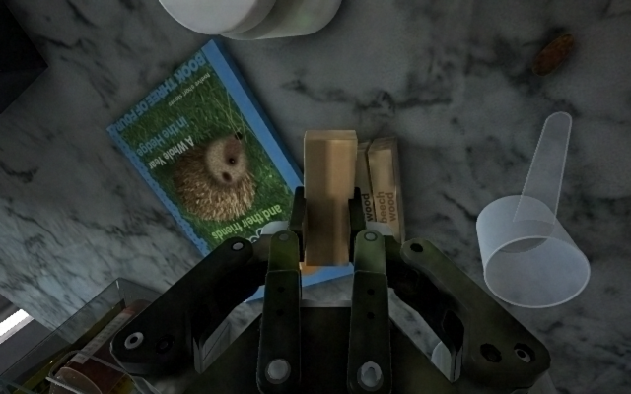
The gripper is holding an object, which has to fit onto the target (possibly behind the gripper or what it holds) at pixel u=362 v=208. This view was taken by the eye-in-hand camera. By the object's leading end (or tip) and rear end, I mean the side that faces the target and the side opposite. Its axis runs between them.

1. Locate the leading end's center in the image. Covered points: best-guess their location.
(328, 195)
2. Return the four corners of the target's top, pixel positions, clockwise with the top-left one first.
(340, 154), (365, 152), (381, 255), (360, 255)
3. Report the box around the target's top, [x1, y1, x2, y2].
[340, 152, 381, 255]
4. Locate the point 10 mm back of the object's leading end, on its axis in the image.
(328, 204)
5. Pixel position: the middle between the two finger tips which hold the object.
(327, 200)
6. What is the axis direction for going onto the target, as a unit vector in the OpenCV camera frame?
[0.30, -0.45, 0.84]
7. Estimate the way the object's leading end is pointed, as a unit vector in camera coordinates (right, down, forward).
[0.04, -0.47, 0.88]
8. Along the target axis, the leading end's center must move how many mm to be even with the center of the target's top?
25.9 mm
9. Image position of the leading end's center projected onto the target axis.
(354, 229)
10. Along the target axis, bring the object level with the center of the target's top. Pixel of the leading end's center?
(339, 177)
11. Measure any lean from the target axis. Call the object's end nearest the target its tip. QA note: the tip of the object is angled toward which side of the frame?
Left
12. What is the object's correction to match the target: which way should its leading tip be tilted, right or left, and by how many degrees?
Right, 14 degrees
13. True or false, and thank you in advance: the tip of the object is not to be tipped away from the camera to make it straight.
True
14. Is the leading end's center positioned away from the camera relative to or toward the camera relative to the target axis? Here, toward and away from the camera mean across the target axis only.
toward
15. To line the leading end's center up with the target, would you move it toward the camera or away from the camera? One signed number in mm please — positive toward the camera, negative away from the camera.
-13.5
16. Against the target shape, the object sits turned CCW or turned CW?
CW
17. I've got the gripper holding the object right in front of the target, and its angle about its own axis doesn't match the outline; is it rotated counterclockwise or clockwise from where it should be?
It's rotated 13° clockwise from where it should be.
